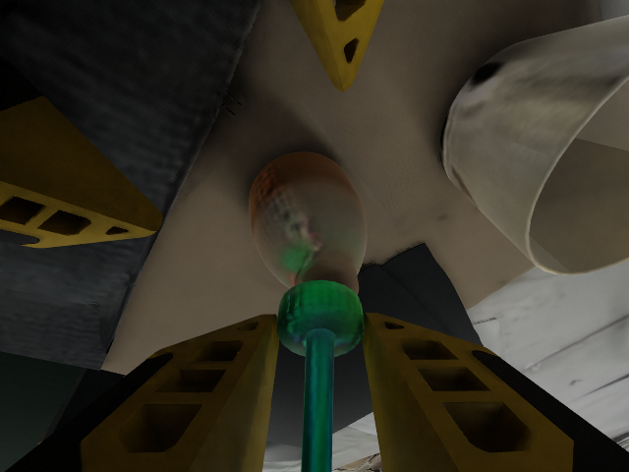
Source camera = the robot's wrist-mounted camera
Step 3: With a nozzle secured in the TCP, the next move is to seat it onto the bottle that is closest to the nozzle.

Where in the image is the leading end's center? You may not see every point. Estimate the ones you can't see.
[320, 307]
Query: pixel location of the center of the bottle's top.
[331, 294]
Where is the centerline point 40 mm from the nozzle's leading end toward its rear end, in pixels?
[321, 429]
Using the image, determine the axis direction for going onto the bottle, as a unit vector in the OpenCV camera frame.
[-0.18, -0.56, 0.81]
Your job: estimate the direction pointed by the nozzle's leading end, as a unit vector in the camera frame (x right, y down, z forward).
[0.01, -0.58, 0.82]
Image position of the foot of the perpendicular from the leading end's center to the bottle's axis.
[334, 306]
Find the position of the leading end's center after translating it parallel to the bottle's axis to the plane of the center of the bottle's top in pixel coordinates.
[317, 296]
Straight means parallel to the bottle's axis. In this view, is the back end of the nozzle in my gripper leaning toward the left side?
Yes
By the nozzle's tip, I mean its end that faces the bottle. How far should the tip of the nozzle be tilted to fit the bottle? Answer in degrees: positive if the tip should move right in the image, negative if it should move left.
-11°
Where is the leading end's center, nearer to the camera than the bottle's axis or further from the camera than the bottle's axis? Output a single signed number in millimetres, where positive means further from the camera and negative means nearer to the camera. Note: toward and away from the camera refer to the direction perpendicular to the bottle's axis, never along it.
-1
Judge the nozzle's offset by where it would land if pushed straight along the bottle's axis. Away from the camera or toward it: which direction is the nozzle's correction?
Away from the camera.
